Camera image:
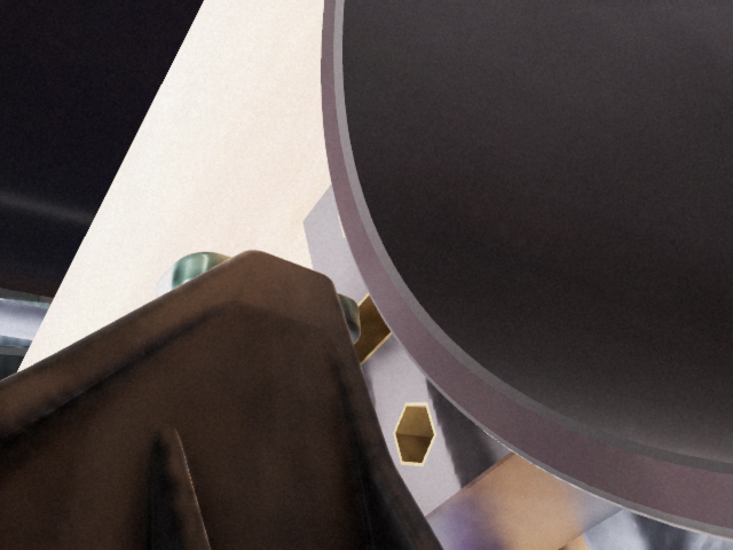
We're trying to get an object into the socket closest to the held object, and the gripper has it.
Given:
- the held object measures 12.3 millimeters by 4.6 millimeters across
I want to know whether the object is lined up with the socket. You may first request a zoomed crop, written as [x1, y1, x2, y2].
[80, 120, 510, 550]
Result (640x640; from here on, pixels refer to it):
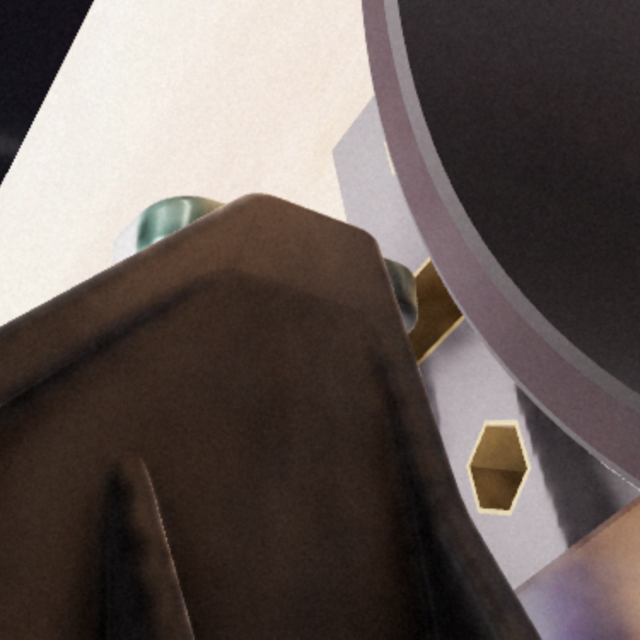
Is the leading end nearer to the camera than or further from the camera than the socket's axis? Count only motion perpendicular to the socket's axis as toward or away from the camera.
Nearer
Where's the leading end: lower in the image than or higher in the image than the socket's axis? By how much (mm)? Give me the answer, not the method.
Lower, 4.4 mm
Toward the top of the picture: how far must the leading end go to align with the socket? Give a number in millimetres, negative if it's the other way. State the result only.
4.4
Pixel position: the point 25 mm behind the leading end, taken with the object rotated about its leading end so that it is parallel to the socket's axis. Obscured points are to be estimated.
[123, 275]
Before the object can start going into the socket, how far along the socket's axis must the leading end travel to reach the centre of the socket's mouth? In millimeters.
6.9 mm
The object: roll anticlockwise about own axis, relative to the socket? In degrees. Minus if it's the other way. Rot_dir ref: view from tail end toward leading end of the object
-9
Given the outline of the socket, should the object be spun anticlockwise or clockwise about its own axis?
Anticlockwise
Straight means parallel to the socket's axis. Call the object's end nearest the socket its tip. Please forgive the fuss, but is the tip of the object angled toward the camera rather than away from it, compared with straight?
No
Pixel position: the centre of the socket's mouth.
[448, 284]
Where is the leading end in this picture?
[393, 323]
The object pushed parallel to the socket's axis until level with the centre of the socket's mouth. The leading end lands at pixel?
[457, 334]
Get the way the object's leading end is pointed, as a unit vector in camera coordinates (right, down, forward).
[0.78, 0.28, 0.55]
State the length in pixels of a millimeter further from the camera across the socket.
6.0
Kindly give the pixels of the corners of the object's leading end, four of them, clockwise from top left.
[357, 324], [428, 275], [431, 322], [360, 369]
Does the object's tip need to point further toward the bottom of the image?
No
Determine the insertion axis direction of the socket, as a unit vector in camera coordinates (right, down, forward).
[0.82, 0.19, 0.53]
